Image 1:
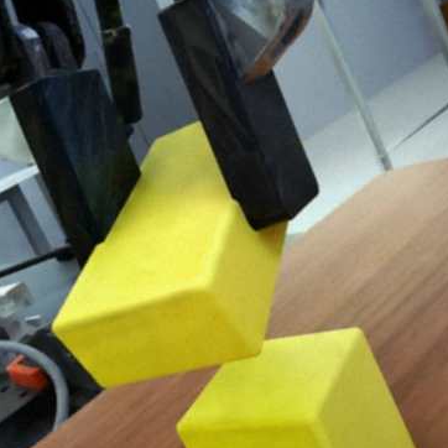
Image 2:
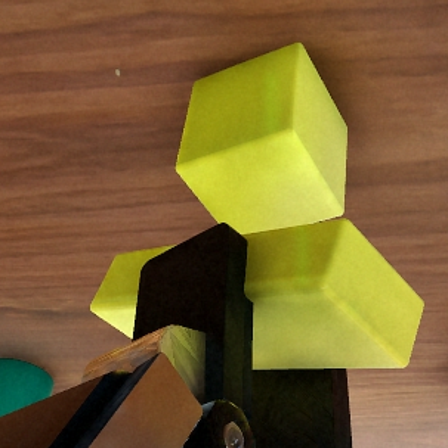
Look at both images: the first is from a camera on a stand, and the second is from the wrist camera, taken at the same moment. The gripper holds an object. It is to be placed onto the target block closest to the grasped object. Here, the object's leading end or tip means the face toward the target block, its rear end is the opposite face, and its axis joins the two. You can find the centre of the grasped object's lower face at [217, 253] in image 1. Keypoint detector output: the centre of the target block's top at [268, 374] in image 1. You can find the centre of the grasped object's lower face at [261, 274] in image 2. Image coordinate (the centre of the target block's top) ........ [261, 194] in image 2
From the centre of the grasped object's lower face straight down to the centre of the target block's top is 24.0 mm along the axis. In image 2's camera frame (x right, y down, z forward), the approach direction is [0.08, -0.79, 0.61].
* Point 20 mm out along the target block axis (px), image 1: [223, 279]
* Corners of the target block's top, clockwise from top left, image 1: [237, 341], [364, 322], [311, 420], [169, 428]
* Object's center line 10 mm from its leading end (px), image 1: [190, 211]
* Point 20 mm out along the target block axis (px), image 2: [252, 265]
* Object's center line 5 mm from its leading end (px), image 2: [254, 296]
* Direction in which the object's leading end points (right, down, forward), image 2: [0.28, -0.84, 0.46]
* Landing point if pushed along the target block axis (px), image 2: [271, 187]
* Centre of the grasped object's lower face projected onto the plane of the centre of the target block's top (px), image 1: [270, 365]
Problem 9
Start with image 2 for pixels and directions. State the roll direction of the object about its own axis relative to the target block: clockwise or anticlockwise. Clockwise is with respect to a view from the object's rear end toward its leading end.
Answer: Anticlockwise
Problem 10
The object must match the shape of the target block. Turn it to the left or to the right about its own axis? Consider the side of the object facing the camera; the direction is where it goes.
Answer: Right
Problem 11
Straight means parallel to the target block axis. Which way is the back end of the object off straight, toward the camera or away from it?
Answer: Away from the camera, by 10°.
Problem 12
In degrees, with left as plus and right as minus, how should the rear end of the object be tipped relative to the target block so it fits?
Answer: -11°
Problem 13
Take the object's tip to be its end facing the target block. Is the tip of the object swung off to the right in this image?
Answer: Yes.
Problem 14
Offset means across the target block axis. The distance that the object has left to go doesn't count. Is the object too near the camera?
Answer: Yes
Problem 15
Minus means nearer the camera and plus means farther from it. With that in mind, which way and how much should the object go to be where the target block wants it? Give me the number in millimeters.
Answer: +2.5 mm
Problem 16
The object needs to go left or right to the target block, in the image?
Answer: Left
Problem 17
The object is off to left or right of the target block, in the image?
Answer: Right
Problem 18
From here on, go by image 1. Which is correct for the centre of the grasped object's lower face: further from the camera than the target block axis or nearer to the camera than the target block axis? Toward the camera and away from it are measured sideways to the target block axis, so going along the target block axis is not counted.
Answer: Further
